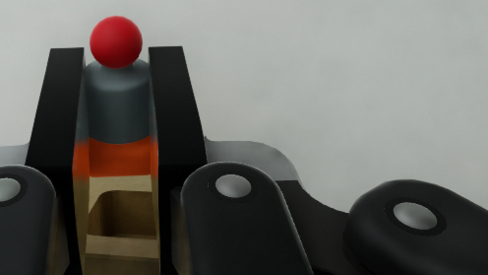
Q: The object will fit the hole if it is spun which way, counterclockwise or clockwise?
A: clockwise
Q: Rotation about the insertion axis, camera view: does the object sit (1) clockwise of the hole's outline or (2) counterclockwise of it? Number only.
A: 2
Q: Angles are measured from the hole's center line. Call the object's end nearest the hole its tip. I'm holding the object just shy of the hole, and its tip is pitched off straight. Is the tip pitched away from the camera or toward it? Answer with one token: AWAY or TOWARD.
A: AWAY
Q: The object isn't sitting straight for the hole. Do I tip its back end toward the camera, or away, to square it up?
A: Away
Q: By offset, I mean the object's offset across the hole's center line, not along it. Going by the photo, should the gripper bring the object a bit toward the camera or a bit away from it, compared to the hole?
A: A bit away from the camera, 3.0 mm.
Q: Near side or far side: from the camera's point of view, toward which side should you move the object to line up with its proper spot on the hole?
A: Far side
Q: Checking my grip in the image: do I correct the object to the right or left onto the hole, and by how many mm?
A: Right, 3.7 mm
